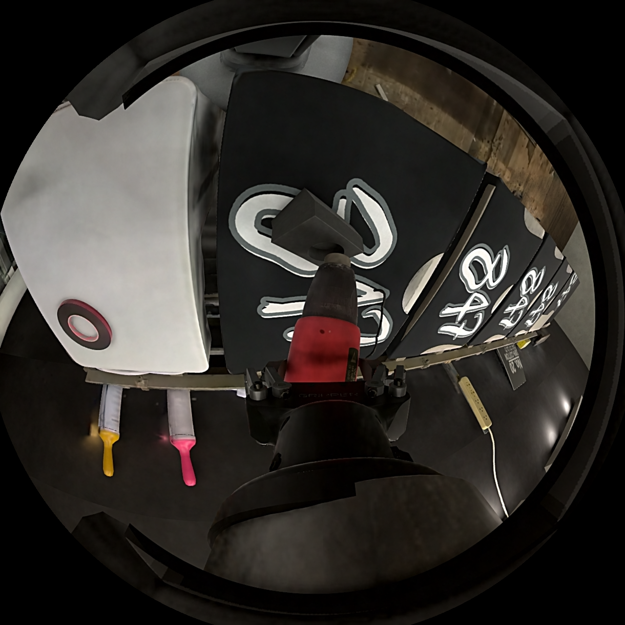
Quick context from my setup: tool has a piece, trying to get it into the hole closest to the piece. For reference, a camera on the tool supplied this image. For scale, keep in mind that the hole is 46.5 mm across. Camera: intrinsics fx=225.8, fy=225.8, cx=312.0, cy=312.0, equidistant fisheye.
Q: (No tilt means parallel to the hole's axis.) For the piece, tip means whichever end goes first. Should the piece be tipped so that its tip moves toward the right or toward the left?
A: Its tip should move toward the left.
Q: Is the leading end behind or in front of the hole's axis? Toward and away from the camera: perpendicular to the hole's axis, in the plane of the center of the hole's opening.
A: In front
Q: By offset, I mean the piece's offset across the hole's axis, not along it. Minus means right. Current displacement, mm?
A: -14 mm
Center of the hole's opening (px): (326, 252)
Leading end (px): (337, 259)
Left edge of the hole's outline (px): (307, 253)
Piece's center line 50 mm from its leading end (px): (332, 298)
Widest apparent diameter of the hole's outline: 36 px
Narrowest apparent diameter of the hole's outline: 19 px
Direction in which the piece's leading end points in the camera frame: [0.16, -0.95, 0.27]
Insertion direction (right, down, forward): [-0.01, -0.96, 0.28]
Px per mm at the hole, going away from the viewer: 0.4
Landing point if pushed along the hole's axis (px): (337, 248)
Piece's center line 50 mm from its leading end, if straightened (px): (339, 298)
